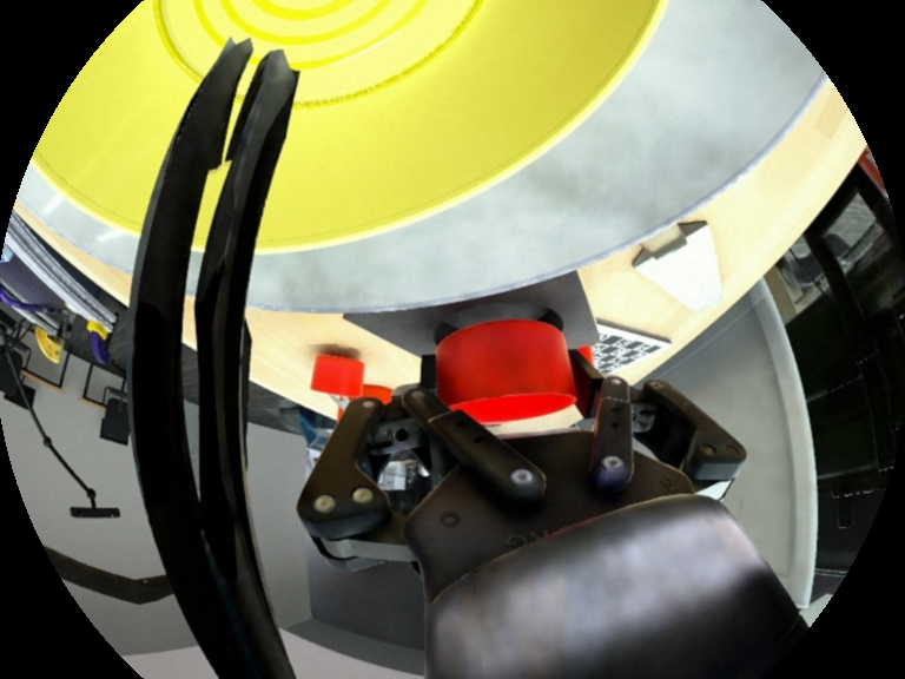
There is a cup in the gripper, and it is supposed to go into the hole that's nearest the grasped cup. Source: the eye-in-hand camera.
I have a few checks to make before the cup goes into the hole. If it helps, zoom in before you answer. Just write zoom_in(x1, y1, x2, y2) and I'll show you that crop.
zoom_in(360, 220, 640, 500)
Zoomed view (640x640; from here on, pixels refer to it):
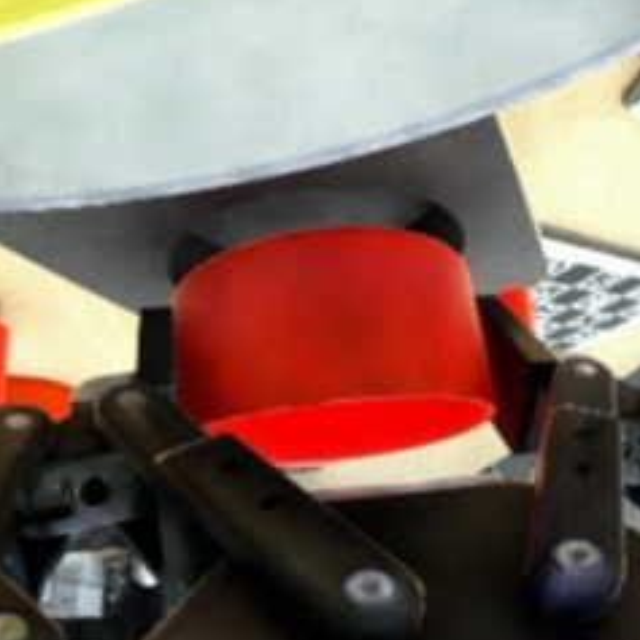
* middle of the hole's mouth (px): (317, 264)
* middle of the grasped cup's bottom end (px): (319, 290)
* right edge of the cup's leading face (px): (461, 273)
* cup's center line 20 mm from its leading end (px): (328, 371)
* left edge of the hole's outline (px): (170, 280)
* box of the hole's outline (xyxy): [166, 186, 465, 318]
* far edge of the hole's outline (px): (322, 317)
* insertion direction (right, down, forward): [-0.04, -0.91, 0.42]
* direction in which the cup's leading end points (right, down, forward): [-0.05, -0.91, 0.41]
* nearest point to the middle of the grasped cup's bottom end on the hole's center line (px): (321, 305)
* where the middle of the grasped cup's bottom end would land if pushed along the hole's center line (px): (314, 248)
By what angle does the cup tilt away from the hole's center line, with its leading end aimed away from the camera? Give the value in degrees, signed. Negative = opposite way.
-1
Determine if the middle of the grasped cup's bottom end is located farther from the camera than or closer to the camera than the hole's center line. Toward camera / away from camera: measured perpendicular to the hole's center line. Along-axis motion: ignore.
closer
